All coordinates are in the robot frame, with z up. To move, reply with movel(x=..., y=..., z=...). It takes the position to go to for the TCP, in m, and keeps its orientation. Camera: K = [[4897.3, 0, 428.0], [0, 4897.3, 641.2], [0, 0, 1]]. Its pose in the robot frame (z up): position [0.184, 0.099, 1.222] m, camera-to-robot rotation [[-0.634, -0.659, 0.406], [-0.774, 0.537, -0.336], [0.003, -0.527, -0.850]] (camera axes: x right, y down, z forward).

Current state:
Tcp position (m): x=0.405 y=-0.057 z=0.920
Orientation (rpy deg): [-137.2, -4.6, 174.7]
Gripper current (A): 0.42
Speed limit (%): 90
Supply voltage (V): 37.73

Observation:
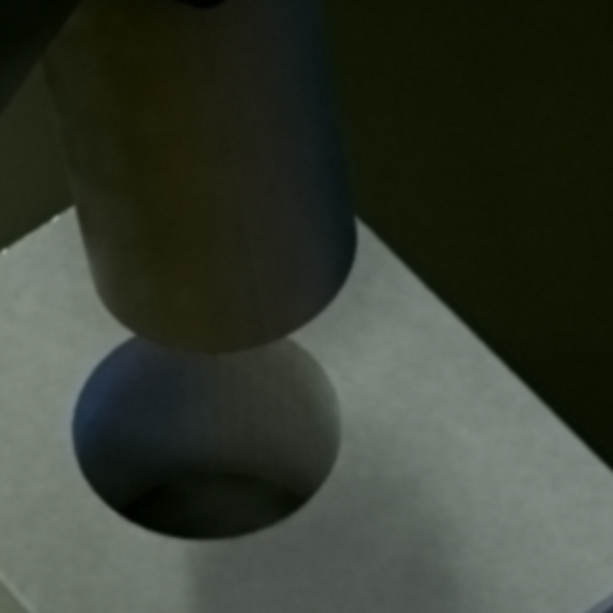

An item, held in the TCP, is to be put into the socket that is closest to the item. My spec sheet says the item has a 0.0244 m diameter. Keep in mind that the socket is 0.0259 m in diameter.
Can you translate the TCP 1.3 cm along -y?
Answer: movel(x=0.405, y=-0.070, z=0.920)
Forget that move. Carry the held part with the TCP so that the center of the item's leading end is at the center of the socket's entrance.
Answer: movel(x=0.408, y=-0.056, z=0.890)
